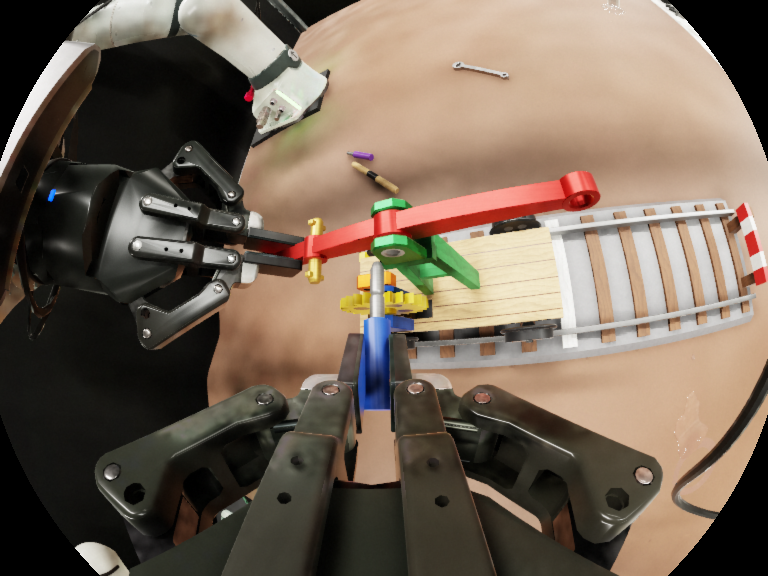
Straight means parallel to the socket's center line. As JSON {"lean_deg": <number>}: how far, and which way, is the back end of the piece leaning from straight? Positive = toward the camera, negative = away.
{"lean_deg": 14.1}
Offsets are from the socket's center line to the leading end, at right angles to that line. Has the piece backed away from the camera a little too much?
Yes
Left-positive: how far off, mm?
8.1 mm
